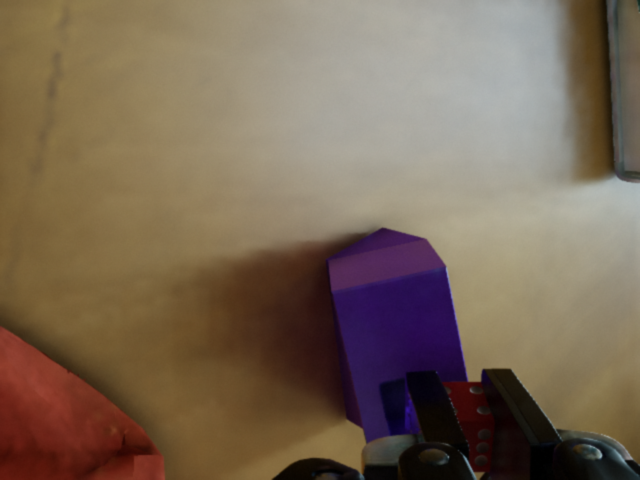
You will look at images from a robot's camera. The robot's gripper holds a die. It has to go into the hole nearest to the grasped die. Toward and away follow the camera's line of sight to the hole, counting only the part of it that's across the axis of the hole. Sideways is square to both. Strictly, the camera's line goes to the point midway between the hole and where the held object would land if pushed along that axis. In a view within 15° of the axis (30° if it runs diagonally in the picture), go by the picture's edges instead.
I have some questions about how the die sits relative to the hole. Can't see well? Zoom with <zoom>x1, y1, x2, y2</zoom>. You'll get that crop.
<zoom>320, 280, 520, 480</zoom>
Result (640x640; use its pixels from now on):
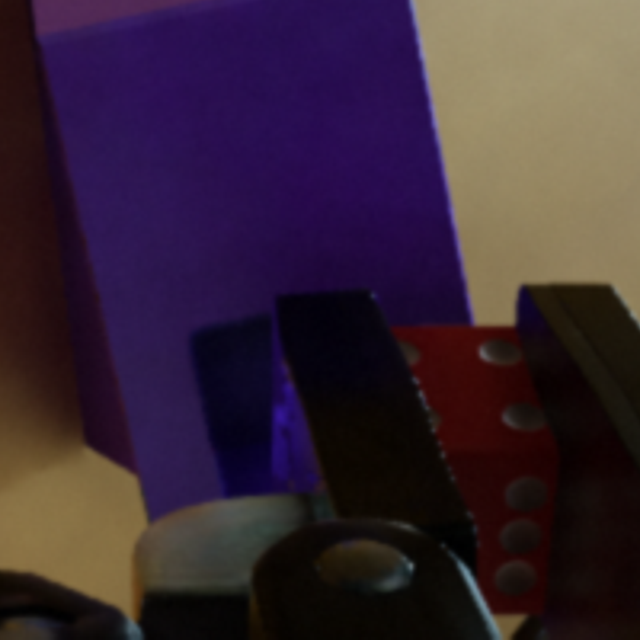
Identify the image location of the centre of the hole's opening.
[299, 398]
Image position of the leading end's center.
[426, 403]
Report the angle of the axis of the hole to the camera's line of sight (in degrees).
27
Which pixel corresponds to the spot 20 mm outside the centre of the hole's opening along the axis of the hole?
[338, 521]
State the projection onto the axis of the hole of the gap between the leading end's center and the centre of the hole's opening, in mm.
13.5
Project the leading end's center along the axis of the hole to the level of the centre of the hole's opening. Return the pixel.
[393, 327]
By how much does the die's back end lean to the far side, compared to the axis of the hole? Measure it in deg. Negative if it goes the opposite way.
+11
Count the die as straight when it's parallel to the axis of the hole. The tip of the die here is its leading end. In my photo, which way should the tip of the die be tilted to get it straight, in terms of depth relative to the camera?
Away from the camera
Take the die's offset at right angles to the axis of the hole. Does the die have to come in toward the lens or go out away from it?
out
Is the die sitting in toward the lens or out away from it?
in
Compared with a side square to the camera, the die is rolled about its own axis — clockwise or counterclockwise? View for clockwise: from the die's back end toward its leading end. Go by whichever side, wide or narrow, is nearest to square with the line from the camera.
clockwise
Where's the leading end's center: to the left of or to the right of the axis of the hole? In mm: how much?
9.0 mm right
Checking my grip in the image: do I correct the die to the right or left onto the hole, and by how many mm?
Left, 9.0 mm
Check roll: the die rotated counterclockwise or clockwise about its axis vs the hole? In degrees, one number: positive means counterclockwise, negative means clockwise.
-13
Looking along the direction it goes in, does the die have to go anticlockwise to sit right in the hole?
Yes
